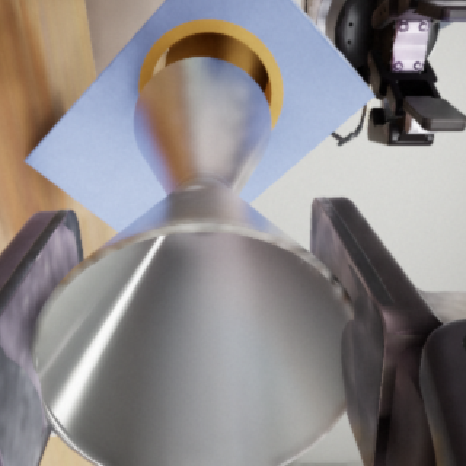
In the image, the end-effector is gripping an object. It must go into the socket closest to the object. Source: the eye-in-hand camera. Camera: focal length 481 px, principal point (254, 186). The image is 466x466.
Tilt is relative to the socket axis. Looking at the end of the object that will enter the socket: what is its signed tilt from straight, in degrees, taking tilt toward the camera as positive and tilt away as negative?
-6°
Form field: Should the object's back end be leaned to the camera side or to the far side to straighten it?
The back end should be leaned 6° to the far side.
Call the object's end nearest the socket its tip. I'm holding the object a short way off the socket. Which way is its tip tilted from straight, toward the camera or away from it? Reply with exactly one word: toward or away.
away
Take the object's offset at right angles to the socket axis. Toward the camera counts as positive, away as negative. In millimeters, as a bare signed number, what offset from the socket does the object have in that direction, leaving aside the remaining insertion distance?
-2
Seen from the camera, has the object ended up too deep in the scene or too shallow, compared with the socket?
Too deep
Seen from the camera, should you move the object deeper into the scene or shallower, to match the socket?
Shallower
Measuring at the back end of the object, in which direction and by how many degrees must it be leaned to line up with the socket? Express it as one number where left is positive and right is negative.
+4°
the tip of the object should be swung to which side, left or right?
right
